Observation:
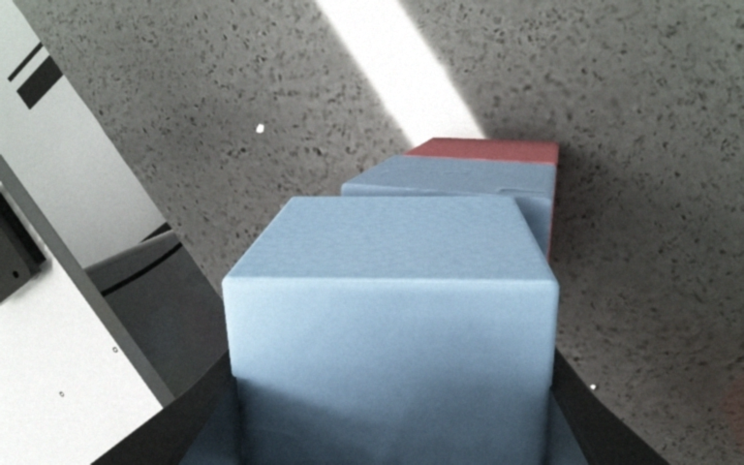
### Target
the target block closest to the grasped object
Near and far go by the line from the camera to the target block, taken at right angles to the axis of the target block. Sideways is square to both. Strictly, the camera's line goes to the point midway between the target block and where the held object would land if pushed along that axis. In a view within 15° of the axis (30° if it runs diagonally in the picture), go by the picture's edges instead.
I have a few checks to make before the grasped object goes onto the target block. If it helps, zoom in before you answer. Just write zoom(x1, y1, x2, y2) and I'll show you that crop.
zoom(160, 20, 590, 450)
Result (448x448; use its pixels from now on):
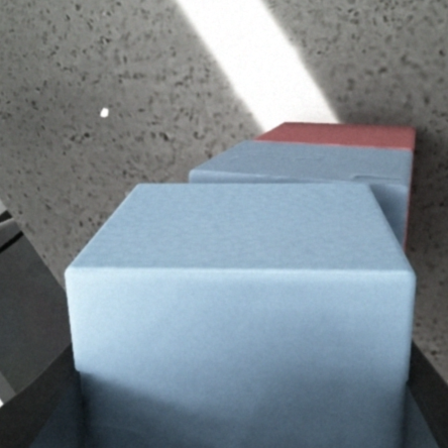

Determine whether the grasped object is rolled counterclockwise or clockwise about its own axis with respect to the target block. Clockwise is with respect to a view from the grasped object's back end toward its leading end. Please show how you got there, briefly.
Across its leading end, its midline runs from x=143, y=289 to x=363, y=292
Matched to the target block, that would run from x=143, y=286 to x=363, y=295
So it's rolled about 2° counterclockwise
Answer: counterclockwise

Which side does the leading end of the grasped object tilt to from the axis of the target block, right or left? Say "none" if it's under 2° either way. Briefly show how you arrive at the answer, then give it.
Leading end at x=251, y=290
50 mm back along its center line: x=239, y=409
If it were straight, that would be at x=181, y=393
The difference has a component of 57.7 px right
At about 5.7 px/mm, that's 57.7 / 5.7 = 10.1 mm
Its back end leans asin(10.1 / 50) = 12° that way, so its leading end points left
Answer: left

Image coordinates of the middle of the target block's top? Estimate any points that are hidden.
x=288, y=280

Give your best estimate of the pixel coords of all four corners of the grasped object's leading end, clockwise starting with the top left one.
x=136, y=182, x=369, y=181, x=358, y=391, x=150, y=385

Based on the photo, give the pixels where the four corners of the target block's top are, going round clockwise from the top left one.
x=187, y=168, x=410, y=185, x=389, y=391, x=187, y=357

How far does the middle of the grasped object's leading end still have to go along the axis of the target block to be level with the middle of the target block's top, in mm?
10.5 mm

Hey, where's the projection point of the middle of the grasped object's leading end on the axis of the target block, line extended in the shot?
x=280, y=294

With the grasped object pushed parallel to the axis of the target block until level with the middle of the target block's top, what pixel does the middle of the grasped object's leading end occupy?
x=261, y=276

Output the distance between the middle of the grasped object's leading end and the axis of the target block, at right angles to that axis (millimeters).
7.3
